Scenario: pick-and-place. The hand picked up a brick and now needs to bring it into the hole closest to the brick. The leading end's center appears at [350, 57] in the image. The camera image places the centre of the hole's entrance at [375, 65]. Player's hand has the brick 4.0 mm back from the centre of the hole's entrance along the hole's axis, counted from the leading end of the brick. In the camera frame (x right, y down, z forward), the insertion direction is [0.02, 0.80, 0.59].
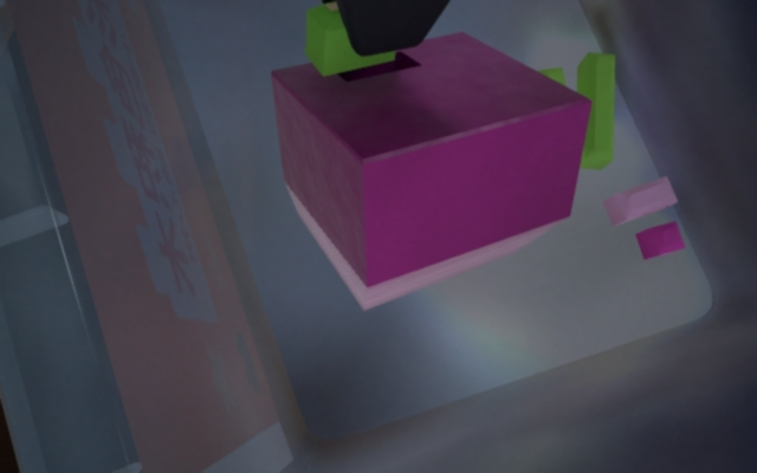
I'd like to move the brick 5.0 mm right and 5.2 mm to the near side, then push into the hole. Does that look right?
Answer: Not yet. That move goes the wrong way. Swing the brick's back end 7 degrees left and 12 degrees to the far side, pivoting on its leading end. Twist it 3 degrees clockwise, as seen from its back end. Shift the brick 5.0 mm right and 5.2 mm to the far side. Then guide it straight in.
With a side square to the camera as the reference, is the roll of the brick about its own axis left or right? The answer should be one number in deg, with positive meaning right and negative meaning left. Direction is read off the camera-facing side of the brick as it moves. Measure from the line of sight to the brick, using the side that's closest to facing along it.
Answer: +31
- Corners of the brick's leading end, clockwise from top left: [305, 54], [375, 39], [394, 60], [323, 76]
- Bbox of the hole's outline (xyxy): [327, 51, 422, 82]
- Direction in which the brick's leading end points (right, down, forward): [-0.11, 0.66, 0.74]
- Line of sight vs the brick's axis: 57 degrees
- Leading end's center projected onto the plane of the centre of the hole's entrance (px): [351, 76]
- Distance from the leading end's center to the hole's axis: 7.2 mm
